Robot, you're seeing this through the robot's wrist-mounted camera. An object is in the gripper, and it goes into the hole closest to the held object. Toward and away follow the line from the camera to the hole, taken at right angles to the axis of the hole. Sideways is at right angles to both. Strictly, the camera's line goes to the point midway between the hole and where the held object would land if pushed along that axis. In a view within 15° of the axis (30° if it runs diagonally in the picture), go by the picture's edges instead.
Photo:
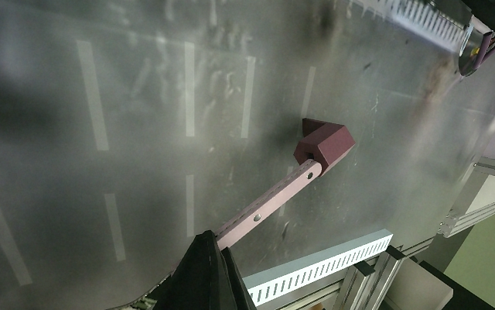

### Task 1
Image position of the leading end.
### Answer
(317, 163)

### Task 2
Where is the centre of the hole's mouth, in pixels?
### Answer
(309, 159)

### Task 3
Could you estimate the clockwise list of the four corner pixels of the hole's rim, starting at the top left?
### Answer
(303, 151), (313, 153), (314, 167), (305, 164)

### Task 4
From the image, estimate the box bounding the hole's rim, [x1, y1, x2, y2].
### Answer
[303, 151, 314, 167]

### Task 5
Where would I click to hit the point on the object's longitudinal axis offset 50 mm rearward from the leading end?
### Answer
(262, 207)

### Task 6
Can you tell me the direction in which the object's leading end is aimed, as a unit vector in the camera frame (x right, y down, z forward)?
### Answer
[0.80, -0.57, 0.17]

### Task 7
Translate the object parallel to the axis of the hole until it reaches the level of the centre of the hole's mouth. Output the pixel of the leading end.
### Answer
(320, 161)

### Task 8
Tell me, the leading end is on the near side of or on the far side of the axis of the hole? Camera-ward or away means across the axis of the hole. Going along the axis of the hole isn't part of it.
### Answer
Near side

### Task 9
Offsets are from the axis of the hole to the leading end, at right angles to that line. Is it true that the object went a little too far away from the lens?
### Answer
No

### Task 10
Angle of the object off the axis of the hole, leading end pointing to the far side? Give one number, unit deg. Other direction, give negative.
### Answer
-15

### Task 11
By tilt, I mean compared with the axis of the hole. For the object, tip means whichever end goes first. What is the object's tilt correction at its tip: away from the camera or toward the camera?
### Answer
The tip needs 15° away from the camera.
